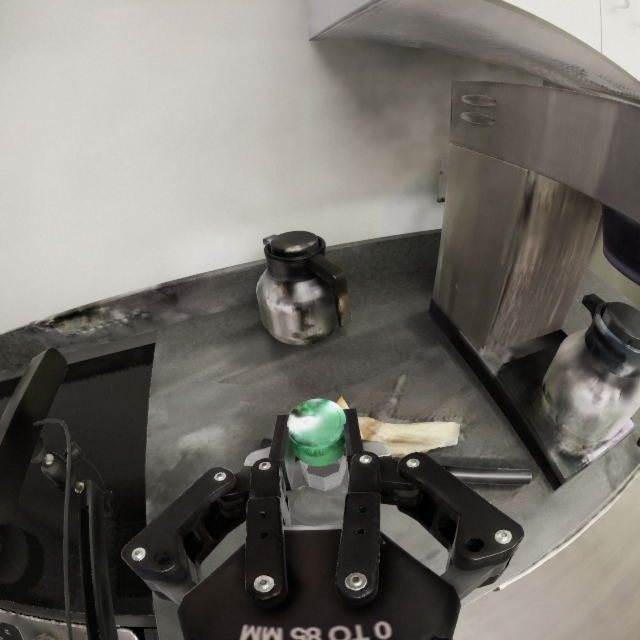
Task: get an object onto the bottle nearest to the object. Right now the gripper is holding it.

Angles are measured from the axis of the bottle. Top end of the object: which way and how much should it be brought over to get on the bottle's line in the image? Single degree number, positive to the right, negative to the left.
3°
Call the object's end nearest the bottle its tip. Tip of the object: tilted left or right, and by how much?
Right by 3°
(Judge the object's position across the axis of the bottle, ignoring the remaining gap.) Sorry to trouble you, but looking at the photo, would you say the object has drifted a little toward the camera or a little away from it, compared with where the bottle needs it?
away
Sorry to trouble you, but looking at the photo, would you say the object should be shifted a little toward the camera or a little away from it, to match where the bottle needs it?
toward
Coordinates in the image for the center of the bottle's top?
(322, 459)
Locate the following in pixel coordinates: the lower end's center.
(320, 442)
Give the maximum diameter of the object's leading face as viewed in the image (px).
56 px
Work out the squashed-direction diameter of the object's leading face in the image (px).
47 px
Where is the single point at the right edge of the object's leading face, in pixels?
(348, 437)
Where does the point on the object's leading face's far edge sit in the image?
(317, 419)
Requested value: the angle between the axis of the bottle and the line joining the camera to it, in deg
28°
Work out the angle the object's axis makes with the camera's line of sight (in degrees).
32°
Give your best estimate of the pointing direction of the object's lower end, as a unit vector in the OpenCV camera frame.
[0.11, 0.79, 0.60]
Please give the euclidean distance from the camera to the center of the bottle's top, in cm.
18.7 cm
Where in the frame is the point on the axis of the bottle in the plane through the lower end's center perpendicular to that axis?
(321, 451)
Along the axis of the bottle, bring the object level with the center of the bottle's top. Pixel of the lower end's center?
(321, 450)
